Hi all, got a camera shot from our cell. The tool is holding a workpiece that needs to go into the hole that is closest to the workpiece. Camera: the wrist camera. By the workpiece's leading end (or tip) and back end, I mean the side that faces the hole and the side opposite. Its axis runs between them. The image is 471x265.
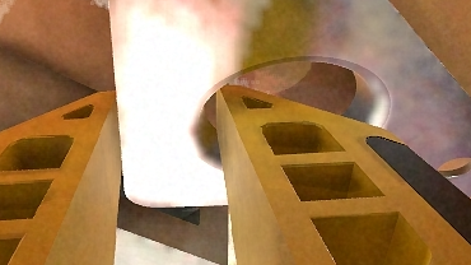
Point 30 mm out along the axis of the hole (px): [207, 154]
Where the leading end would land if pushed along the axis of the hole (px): [130, 204]
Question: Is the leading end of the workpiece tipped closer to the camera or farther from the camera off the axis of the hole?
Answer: Closer
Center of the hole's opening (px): [146, 196]
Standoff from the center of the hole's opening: 3.3 mm
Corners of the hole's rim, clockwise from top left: [90, 164], [200, 208], [199, 226], [85, 182]
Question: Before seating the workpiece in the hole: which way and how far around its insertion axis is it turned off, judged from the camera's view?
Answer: counterclockwise 5.8°
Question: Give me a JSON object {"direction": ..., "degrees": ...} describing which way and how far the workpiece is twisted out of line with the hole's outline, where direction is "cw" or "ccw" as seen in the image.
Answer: {"direction": "ccw", "degrees": 5.8}
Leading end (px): [135, 200]
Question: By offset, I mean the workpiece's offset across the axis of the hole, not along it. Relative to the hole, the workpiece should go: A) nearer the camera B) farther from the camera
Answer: B
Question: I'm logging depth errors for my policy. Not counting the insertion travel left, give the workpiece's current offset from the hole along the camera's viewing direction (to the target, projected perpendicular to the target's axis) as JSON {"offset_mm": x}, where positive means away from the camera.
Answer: {"offset_mm": -5.3}
